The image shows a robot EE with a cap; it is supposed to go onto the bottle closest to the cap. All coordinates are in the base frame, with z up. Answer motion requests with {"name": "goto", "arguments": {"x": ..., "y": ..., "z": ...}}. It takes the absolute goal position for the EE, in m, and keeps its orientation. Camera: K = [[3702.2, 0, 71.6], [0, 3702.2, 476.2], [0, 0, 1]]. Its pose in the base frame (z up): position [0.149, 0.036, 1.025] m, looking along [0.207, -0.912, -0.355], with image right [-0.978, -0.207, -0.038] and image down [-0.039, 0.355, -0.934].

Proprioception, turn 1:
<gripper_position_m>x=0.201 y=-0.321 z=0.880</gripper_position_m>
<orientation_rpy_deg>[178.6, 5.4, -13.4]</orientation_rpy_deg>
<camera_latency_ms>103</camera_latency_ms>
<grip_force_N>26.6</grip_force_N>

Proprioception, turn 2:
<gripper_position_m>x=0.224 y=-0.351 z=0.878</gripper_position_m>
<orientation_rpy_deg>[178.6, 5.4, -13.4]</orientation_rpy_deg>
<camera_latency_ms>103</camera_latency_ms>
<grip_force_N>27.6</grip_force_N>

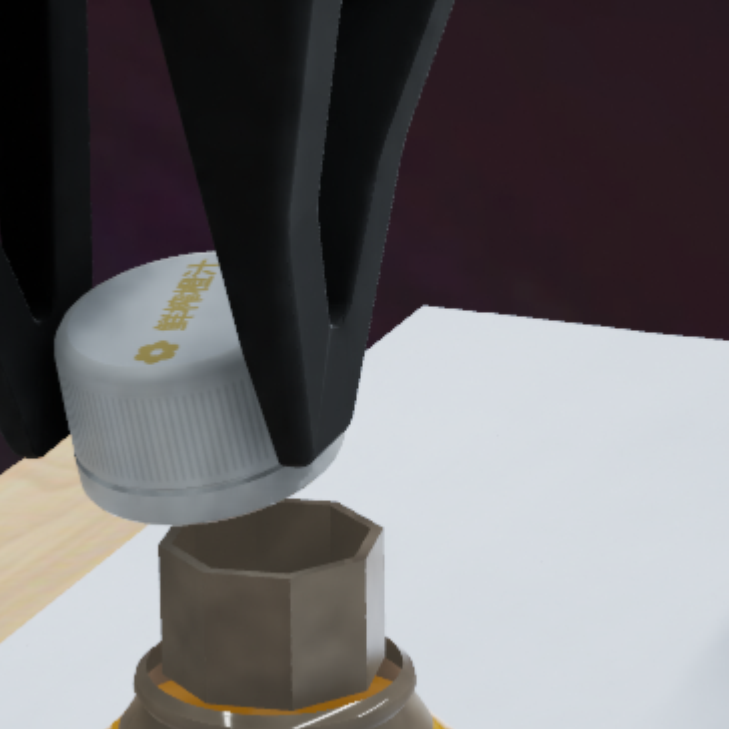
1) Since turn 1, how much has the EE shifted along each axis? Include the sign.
x=0.023 y=-0.030 z=-0.002
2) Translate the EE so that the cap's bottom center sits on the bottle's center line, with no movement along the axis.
{"name": "goto", "arguments": {"x": 0.216, "y": -0.343, "z": 0.878}}
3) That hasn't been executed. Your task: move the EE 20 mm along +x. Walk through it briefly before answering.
Now at x=0.224 y=-0.351 z=0.878
Move by x=0.020 y=0.000 z=0.000
x: 0.224 + 0.020 = 0.244
y: -0.351 + 0.000 = -0.351
z: 0.878 + 0.000 = 0.878
Answer: {"name": "goto", "arguments": {"x": 0.244, "y": -0.351, "z": 0.878}}
